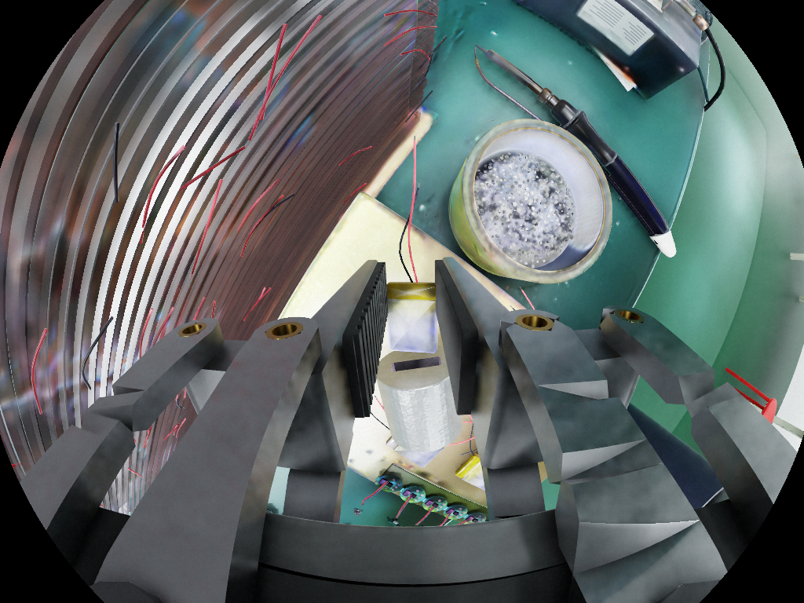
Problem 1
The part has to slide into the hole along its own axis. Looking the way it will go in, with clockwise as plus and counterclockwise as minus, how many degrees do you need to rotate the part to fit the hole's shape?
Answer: -11°
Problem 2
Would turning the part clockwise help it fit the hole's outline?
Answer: No.
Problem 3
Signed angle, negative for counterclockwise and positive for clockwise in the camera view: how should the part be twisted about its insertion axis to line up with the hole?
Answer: -11°
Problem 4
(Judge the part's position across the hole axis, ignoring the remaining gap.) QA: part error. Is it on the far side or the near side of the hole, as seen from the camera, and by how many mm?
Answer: Near side, 2 mm
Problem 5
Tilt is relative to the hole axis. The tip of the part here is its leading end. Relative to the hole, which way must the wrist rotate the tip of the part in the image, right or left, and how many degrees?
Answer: Right, 7 degrees
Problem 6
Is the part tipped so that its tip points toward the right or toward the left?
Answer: Its tip points toward the left.
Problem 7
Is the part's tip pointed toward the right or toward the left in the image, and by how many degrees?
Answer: Toward the left, 7°
